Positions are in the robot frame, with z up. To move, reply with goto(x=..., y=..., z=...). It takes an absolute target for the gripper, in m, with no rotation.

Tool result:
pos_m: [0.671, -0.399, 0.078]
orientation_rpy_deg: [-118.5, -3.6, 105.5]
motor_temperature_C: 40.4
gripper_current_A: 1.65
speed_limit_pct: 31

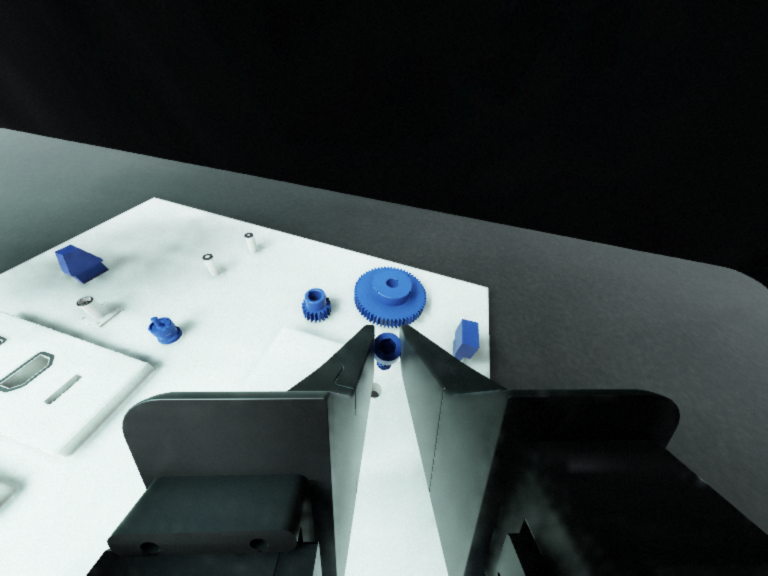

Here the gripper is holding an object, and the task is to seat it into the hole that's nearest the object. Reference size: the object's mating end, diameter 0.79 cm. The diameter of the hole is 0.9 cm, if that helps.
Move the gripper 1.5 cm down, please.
goto(x=0.671, y=-0.399, z=0.063)

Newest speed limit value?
31%
